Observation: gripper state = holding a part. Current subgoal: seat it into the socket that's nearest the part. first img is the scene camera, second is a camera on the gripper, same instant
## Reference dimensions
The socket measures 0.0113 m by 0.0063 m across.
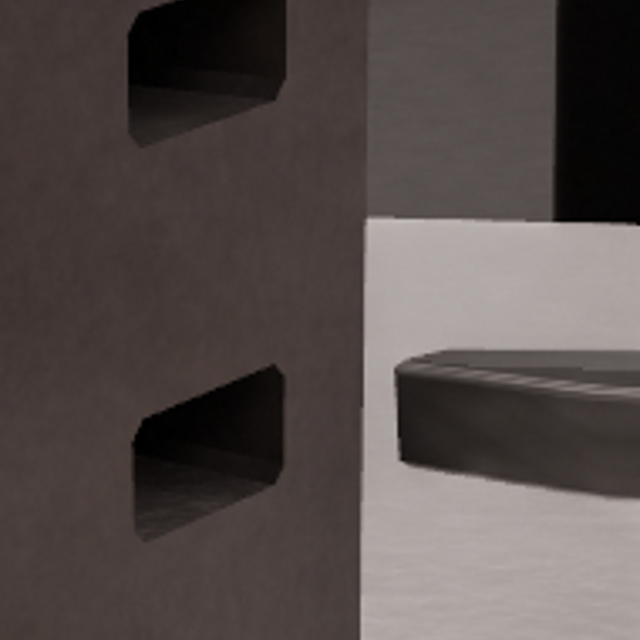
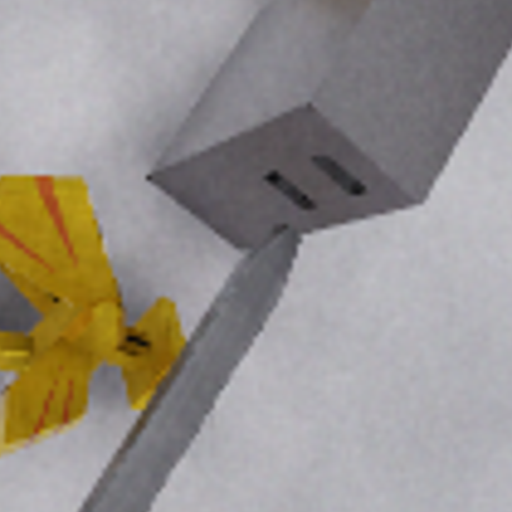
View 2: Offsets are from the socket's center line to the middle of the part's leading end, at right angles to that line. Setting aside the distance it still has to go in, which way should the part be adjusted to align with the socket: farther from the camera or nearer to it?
Farther

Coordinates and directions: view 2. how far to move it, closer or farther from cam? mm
farther, 1.7 mm

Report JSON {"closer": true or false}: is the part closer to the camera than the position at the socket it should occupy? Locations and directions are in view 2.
{"closer": true}

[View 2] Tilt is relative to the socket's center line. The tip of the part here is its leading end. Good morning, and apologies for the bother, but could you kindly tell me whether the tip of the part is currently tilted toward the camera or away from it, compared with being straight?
Away

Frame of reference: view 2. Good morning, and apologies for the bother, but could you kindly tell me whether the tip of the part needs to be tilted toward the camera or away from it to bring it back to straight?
Toward

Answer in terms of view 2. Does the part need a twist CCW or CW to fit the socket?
It needs a 6° twist CCW.

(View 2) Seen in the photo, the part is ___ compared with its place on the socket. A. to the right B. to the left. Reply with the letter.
A

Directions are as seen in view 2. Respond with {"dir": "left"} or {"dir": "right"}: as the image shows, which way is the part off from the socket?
{"dir": "right"}
